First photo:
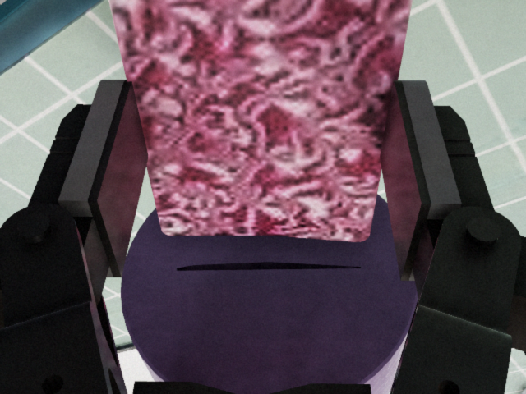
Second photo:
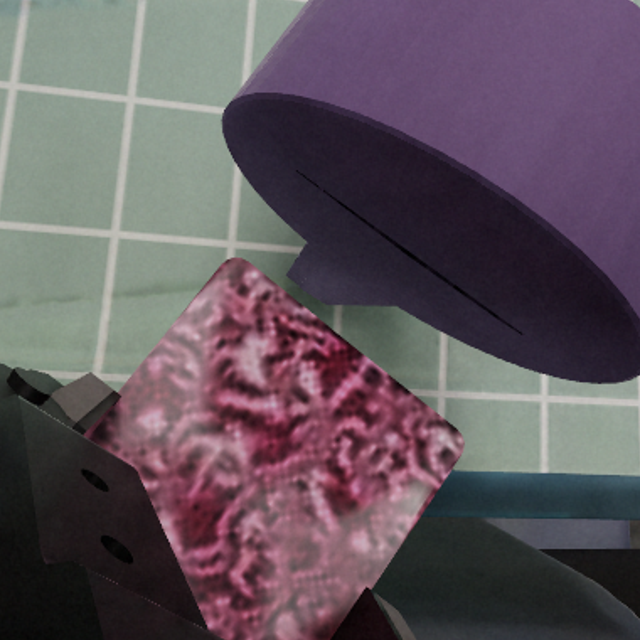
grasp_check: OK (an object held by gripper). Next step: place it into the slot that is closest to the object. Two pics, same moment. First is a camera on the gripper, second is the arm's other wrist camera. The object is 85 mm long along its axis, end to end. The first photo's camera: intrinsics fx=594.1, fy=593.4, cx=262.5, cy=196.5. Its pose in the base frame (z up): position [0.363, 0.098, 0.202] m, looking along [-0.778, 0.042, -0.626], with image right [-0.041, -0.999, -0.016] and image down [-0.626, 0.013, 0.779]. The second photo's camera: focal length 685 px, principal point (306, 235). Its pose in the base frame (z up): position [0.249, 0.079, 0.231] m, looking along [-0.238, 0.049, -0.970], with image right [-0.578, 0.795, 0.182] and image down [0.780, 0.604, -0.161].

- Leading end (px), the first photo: (265, 237)
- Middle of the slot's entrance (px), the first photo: (267, 265)
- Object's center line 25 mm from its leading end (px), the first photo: (263, 172)
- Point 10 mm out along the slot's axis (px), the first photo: (265, 247)
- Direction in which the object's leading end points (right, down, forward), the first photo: [0.01, 0.68, 0.73]
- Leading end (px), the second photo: (353, 345)
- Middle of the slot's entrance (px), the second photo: (410, 255)
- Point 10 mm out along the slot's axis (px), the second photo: (383, 296)
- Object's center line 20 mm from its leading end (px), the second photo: (285, 436)
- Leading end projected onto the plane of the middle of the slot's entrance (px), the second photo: (414, 249)
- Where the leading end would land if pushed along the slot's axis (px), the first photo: (270, 278)
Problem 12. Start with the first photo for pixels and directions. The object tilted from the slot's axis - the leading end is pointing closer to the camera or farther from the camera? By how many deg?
4° closer
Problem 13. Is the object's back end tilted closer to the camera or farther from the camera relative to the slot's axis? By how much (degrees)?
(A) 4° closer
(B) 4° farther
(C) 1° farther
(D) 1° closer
B
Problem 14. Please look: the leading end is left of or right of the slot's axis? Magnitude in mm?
0.3 mm right
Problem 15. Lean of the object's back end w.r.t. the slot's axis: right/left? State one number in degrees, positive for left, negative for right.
-4
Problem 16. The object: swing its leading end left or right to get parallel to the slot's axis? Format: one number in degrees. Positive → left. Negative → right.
-4
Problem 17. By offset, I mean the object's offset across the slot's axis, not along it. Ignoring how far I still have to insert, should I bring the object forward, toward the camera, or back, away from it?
I should bring it back.
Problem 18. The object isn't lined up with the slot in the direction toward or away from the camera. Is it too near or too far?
Too near
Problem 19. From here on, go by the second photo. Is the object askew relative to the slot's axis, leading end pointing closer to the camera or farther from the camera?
Closer
